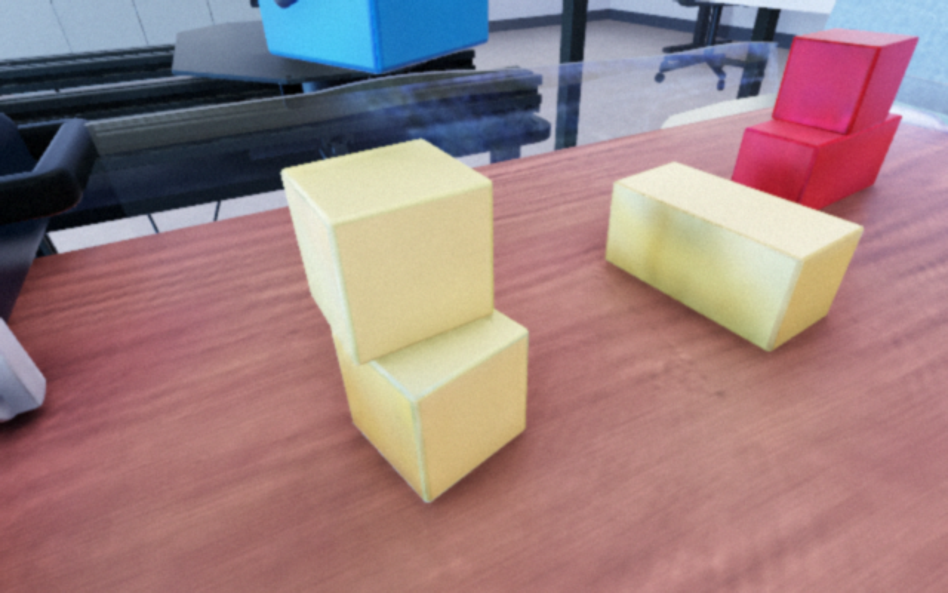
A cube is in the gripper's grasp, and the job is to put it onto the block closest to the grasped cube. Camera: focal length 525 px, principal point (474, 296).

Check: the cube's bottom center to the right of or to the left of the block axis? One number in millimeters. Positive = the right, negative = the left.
+3
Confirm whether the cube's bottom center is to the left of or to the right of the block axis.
right
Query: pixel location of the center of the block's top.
(382, 173)
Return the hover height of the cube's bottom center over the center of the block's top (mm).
18 mm
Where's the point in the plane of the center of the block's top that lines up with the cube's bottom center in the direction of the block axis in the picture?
(393, 147)
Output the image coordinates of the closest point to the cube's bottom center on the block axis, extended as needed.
(368, 64)
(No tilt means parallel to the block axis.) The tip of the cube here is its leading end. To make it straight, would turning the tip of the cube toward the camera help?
Yes
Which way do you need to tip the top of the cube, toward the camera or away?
away
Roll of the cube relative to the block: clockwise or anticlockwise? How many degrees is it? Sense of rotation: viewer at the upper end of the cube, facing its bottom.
anticlockwise, 22 degrees
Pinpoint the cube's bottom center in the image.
(381, 49)
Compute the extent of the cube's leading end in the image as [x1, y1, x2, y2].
[266, 29, 490, 76]
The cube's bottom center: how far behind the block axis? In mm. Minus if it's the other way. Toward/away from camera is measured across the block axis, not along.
+14
